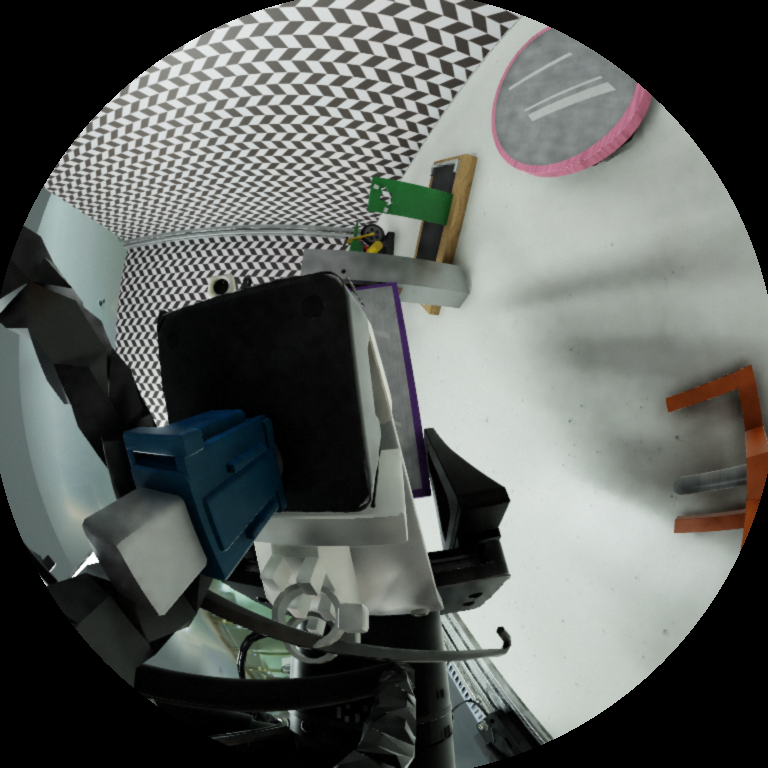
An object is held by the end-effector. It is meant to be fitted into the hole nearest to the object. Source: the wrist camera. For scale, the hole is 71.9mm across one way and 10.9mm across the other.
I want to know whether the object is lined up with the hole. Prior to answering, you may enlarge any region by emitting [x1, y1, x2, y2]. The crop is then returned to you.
[280, 240, 420, 380]
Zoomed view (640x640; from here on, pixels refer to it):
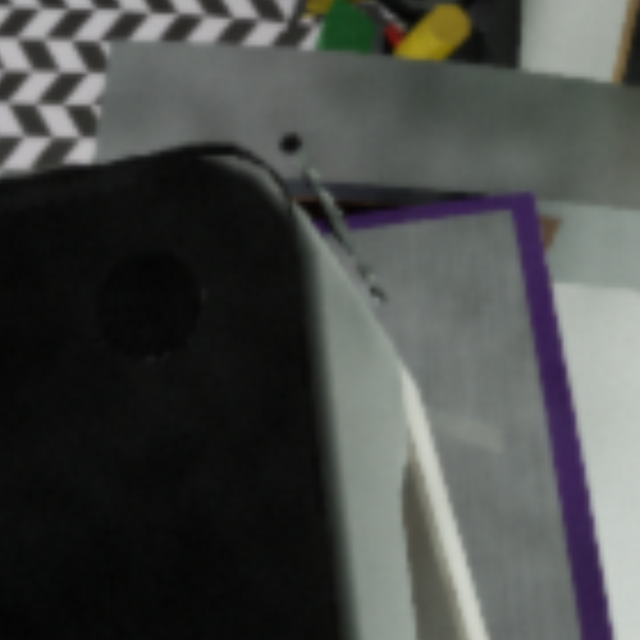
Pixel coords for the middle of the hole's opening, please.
[360, 221]
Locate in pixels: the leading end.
[361, 229]
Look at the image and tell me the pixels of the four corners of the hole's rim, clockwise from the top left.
[185, 194], [536, 218], [523, 252], [183, 231]
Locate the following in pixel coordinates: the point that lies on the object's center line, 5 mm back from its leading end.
[362, 246]
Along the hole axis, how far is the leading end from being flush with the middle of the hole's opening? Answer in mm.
4.2 mm
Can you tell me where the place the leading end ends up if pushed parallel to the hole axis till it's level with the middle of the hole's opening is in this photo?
[360, 214]
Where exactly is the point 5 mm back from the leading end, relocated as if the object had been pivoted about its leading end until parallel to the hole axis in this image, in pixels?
[362, 247]
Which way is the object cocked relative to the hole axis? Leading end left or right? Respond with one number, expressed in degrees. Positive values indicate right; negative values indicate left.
0
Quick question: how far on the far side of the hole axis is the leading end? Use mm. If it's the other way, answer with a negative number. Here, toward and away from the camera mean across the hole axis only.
-2.2
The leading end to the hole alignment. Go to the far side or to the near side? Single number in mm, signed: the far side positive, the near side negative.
2.2
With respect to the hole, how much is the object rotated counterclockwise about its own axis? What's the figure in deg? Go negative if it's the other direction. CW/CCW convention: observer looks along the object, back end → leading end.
18
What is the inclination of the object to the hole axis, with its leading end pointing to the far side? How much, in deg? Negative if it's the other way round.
6
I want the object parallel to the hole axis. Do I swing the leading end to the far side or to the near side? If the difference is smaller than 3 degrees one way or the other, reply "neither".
near side
